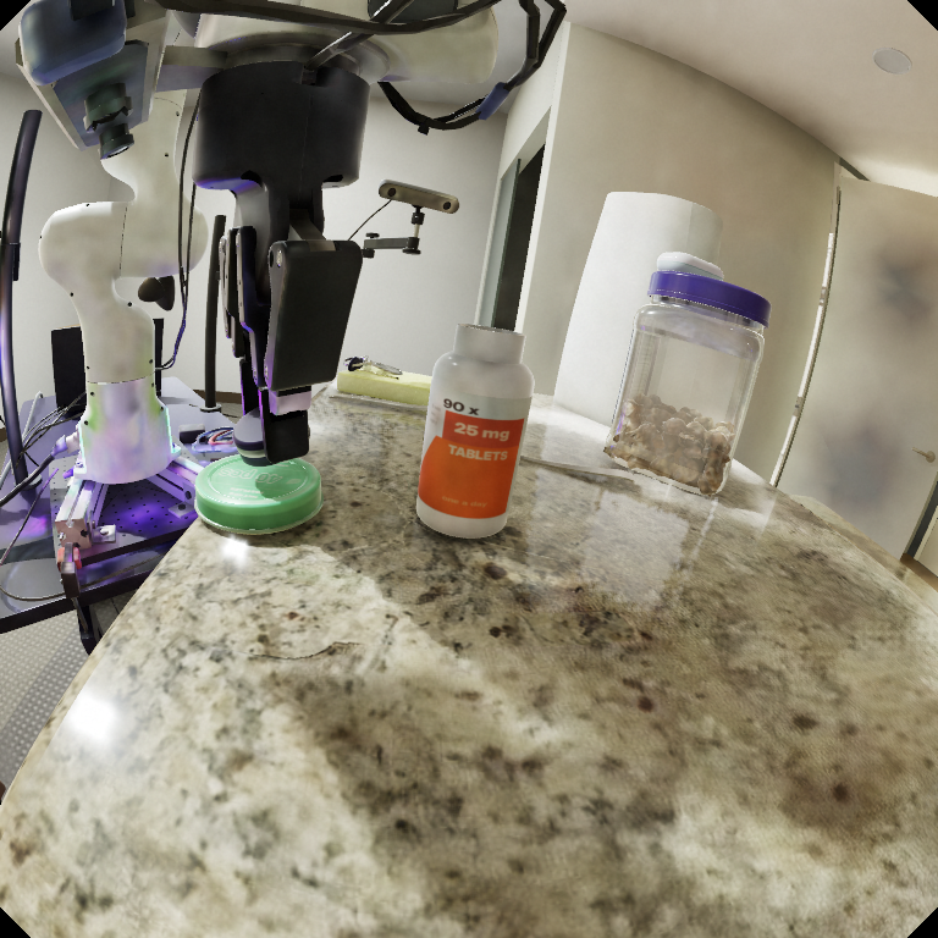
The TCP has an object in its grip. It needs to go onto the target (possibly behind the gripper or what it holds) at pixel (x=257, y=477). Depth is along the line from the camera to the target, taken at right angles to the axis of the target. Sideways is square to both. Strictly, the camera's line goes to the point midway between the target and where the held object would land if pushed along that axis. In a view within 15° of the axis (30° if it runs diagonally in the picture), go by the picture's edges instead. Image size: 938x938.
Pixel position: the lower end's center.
[275, 442]
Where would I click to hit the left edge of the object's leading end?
[241, 454]
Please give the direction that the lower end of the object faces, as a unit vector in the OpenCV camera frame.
[0.08, 0.76, 0.64]
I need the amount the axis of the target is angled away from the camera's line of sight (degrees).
66
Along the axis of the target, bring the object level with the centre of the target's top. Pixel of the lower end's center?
[275, 474]
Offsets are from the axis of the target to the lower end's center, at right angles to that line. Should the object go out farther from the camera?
No
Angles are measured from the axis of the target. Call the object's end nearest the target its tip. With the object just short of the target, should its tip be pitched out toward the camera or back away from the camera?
Out toward the camera
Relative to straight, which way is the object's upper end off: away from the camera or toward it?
Its upper end is off toward the camera.
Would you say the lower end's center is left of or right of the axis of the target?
Right
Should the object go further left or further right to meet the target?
left
